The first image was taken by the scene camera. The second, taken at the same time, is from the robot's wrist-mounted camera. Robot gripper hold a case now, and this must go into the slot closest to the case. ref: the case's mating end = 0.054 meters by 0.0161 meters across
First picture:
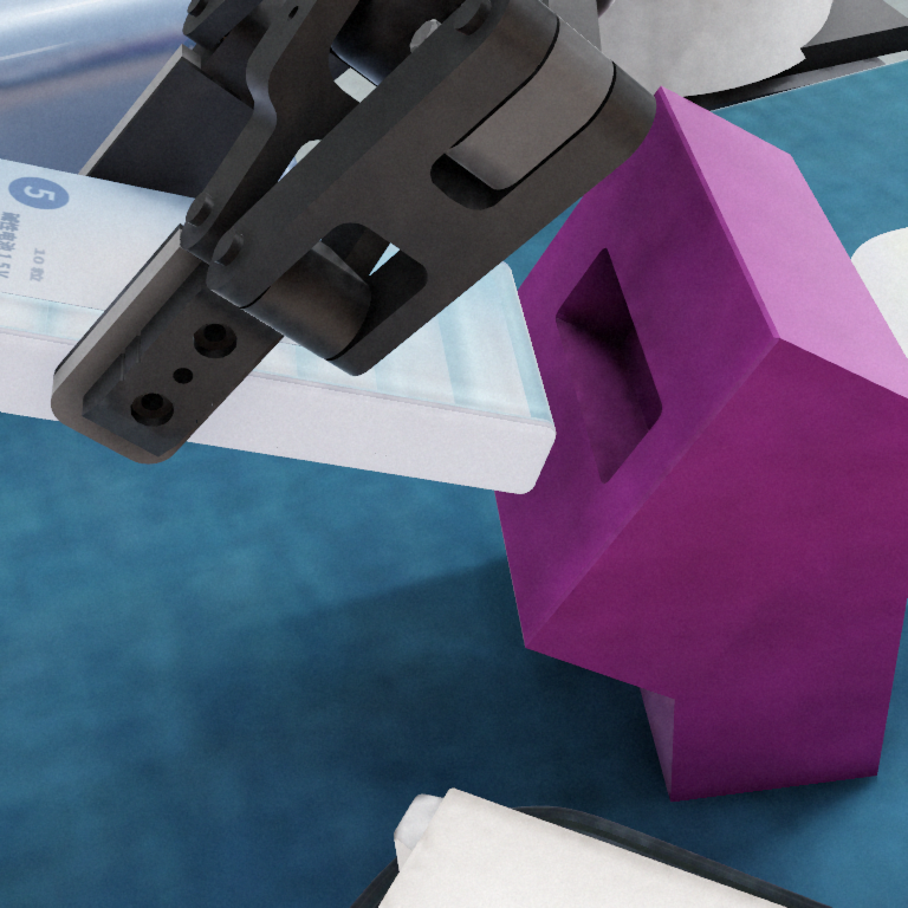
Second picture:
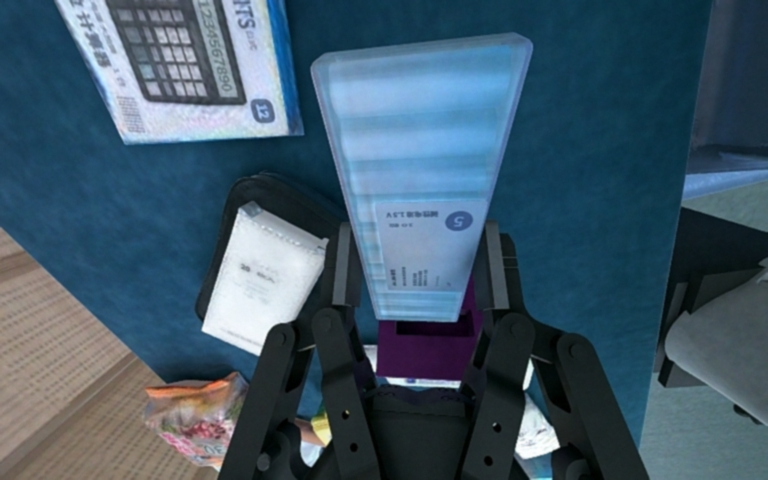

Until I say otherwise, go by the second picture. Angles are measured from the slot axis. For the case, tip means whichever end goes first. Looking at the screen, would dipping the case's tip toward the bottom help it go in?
No
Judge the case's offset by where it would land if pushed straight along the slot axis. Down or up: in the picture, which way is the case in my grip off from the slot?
up
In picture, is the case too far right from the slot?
No
